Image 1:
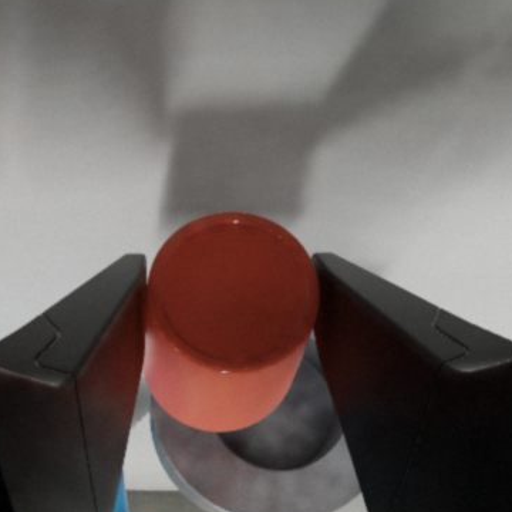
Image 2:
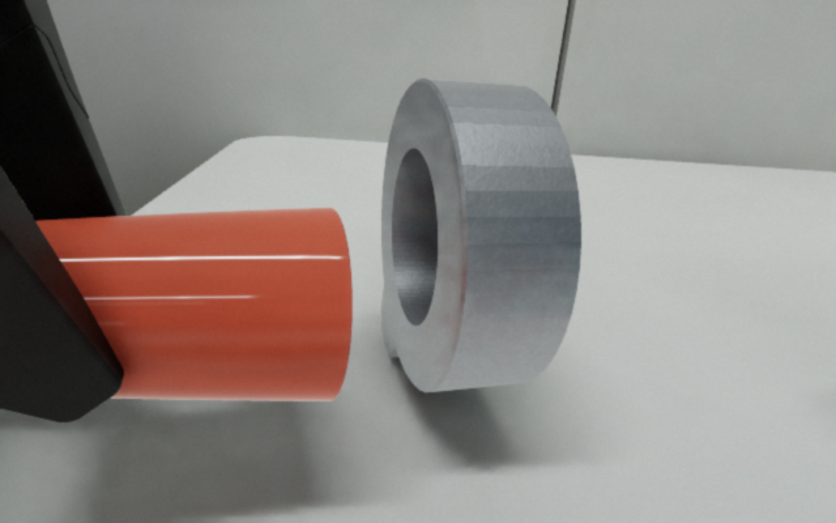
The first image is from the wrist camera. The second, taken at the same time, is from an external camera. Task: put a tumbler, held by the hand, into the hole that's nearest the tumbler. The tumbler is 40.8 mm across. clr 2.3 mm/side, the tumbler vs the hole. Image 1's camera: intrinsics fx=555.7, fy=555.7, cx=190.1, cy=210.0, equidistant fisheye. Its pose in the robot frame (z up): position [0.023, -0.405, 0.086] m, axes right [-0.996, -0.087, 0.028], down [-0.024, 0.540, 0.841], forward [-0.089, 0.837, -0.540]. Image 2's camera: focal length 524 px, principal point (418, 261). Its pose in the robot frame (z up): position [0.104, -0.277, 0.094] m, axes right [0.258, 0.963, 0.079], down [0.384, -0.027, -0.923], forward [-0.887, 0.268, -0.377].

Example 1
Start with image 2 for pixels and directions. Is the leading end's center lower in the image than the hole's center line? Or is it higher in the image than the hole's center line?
lower
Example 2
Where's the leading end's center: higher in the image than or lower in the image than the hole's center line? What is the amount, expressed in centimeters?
lower, 1.47 cm
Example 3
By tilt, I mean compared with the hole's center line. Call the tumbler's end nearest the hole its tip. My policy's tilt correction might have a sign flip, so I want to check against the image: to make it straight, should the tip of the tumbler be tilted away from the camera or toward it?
The tip should be tilted toward the camera.
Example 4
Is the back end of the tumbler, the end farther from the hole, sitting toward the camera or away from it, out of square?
Toward the camera
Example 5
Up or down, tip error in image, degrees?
Down 2°
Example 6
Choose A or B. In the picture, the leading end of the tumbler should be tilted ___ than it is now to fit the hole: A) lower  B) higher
B
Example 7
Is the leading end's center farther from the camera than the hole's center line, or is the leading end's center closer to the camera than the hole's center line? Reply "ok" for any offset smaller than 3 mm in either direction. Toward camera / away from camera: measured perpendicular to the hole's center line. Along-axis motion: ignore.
closer
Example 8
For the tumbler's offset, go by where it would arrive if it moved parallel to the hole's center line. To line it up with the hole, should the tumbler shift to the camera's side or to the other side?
the other side
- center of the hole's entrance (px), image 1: (280, 397)
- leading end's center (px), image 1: (219, 355)
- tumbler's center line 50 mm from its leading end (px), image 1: (233, 293)
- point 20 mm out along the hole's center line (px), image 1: (297, 380)
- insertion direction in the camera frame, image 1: [-0.09, 0.54, 0.84]
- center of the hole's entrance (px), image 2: (411, 237)
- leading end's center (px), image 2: (328, 302)
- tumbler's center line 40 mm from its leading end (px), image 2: (116, 306)
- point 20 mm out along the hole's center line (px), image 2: (333, 239)
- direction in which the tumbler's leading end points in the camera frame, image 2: [0.93, 0.01, 0.37]
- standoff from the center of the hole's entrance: 2.35 cm
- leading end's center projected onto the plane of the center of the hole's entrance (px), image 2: (432, 297)
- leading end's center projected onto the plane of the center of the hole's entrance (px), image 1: (208, 379)
